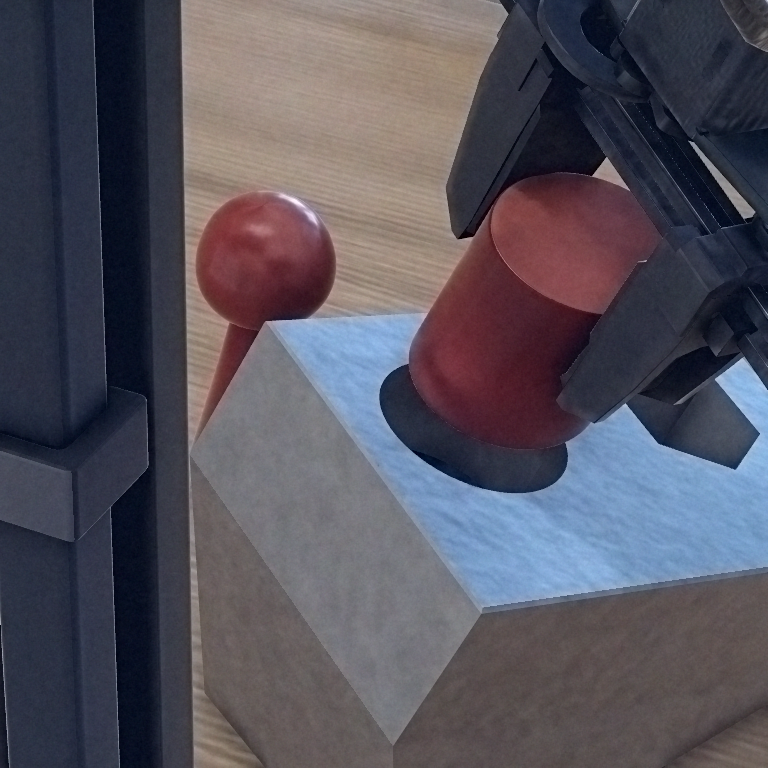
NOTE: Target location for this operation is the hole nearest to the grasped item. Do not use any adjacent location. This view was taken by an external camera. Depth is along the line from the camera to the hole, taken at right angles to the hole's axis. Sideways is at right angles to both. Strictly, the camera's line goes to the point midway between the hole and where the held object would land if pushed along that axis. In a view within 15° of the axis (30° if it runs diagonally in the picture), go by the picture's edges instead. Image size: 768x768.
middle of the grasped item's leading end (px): (503, 378)
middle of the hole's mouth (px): (474, 425)
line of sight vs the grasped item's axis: 48°
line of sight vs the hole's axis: 58°
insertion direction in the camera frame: [-0.44, 0.72, 0.53]
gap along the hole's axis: 8.3 mm
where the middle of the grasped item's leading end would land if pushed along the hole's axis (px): (484, 409)
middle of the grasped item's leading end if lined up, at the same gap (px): (494, 394)
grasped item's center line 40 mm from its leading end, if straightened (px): (602, 223)
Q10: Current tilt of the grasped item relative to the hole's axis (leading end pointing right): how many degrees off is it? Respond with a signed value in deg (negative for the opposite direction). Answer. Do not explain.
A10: 1
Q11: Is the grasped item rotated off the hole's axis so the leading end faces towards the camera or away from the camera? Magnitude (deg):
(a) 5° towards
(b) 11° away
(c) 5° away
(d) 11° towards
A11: b
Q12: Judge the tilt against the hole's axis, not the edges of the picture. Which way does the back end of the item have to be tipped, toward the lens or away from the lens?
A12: Away from the lens
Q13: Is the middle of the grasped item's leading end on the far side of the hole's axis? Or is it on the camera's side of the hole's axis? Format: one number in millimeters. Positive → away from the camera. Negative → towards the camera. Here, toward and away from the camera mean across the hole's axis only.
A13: 7.0
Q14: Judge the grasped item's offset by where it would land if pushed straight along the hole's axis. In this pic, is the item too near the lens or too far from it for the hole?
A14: Too far
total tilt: 12°
